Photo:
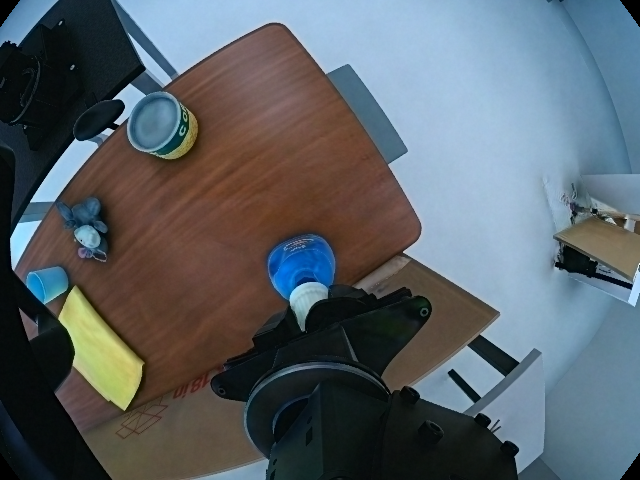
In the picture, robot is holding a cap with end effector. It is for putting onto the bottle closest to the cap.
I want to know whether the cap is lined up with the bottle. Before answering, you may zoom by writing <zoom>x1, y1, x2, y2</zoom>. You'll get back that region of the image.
<zoom>260, 240, 360, 340</zoom>
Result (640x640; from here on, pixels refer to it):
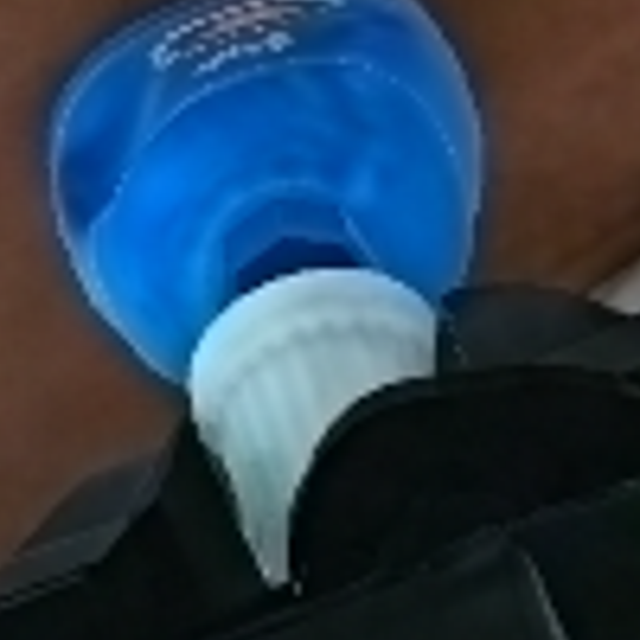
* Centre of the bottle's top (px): (302, 307)
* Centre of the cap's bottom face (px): (314, 360)
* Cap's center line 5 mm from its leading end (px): (325, 394)
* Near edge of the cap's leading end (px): (297, 267)
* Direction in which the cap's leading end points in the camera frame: [-0.25, -0.51, 0.82]
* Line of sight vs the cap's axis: 45 degrees
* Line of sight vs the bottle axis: 19 degrees
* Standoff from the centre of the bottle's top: 2.60 cm
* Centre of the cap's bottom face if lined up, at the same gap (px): (321, 386)
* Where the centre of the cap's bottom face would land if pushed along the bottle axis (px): (297, 284)
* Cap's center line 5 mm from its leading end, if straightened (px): (318, 378)
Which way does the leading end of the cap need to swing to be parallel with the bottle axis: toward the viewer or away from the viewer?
Away
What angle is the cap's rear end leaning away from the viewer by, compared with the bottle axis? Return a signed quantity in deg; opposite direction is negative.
25
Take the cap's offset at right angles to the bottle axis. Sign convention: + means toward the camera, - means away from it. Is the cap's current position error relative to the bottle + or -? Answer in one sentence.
The error is +.
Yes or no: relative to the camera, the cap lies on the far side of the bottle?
No
